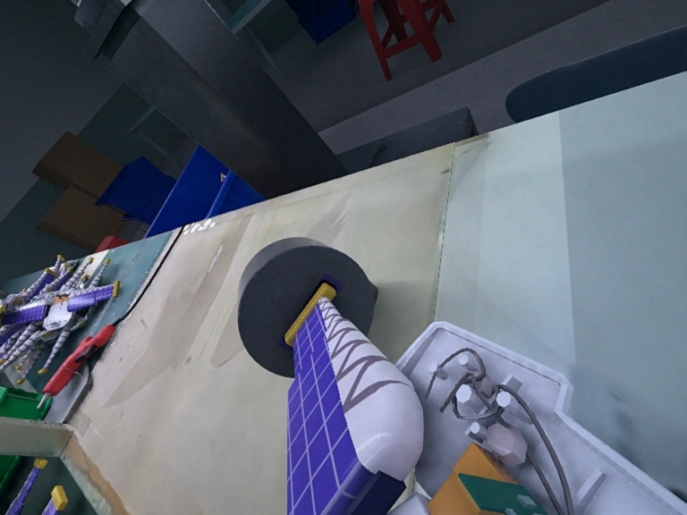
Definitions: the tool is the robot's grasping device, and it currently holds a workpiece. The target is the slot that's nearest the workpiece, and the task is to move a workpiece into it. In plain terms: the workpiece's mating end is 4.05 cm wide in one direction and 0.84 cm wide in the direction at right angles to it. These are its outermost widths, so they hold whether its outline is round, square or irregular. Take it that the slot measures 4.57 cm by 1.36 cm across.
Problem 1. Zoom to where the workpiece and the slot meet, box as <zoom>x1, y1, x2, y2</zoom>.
<zoom>170, 165, 520, 515</zoom>
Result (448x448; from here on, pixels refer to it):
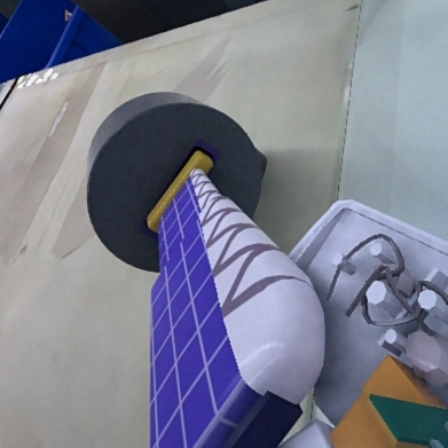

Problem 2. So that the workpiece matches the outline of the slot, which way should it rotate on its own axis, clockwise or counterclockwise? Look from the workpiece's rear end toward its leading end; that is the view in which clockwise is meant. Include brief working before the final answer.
Across its leading end, its midline runs from (152, 222) to (203, 153)
Matched to the slot, that would run from (153, 222) to (202, 152)
So it's rolled about 2° clockwise
=> Counterclockwise

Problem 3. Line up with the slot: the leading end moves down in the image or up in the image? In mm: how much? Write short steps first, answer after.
Leading end at (178, 187), slot at (180, 190)
Gap along the axis ≈ 4.0 mm
Pushed straight in, it lands at (176, 185)
Its miss has a component of 6.4 px up in the image
Scale that way ≈ 2.0 px/mm
Offset = 6.4 / 2.0 = 3.2 mm
=> 3.2 mm down

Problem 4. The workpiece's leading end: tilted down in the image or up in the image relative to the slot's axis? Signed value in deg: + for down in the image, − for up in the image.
-1

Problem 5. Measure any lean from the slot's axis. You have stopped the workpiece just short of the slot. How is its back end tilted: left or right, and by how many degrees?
Left, 6°

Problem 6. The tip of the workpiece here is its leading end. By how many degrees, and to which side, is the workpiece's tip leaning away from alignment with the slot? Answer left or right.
6 degrees, right

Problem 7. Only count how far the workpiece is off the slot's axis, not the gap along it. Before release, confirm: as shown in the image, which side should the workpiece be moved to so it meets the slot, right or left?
Right

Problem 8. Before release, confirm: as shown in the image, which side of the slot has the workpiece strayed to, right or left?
Left

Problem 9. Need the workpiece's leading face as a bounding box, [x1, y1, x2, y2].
[145, 148, 210, 226]

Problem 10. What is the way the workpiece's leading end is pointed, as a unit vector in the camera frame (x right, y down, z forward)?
[-0.22, -0.19, 0.96]

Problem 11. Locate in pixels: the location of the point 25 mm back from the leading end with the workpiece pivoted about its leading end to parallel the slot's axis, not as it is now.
(191, 208)
